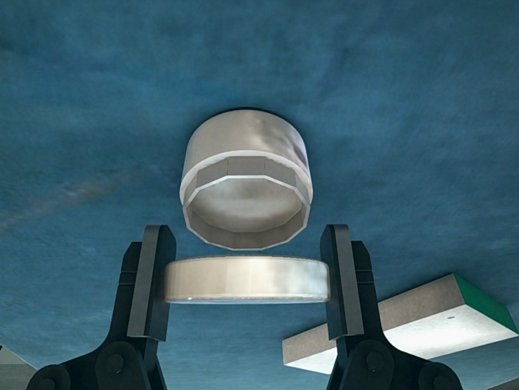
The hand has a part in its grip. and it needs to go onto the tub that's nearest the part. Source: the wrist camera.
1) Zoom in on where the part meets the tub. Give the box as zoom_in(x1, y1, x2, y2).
zoom_in(150, 140, 400, 390)
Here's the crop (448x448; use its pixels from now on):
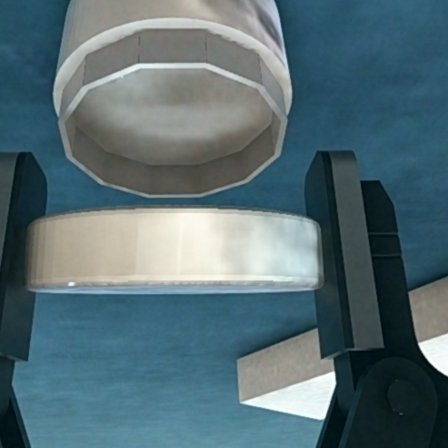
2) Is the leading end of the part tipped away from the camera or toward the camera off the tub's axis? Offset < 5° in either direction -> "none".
Toward
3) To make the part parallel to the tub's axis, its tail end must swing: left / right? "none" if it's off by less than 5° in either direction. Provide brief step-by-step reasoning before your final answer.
Leading end at (174, 226)
10 mm back along its center line: (174, 277)
If it were straight, that would be at (175, 272)
The difference has a component of 0.4 px left
At about 5.09 px/mm, that's 0.4 / 5.09 = 0.1 mm
Its tail end leans asin(0.1 / 10) = 1° that way, so its leading end points right
Answer: none
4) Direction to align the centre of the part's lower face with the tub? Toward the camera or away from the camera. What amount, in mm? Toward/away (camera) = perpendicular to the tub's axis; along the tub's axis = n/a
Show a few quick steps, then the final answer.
Leading end at (174, 226), tub at (173, 139)
Gap along the axis ≈ 22.5 mm
Pushed straight on, it lands at (174, 137)
Its miss has a component of 2.0 px toward the camera
Scale that way ≈ 2.62 px/mm
Offset = 2.0 / 2.62 = 0.8 mm
Answer: Away, 0.8 mm
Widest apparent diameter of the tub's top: 228 px
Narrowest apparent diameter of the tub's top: 136 px
